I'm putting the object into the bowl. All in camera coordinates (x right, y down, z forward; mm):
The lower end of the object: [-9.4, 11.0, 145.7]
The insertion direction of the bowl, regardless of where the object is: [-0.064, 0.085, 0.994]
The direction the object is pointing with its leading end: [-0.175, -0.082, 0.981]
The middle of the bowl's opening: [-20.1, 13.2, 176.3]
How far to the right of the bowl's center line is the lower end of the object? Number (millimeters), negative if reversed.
8.8
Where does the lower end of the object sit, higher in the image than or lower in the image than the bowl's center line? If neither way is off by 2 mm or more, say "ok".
ok
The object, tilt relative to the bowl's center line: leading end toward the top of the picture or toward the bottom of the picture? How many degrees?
up, 10°
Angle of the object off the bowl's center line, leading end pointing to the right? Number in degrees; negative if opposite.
-6
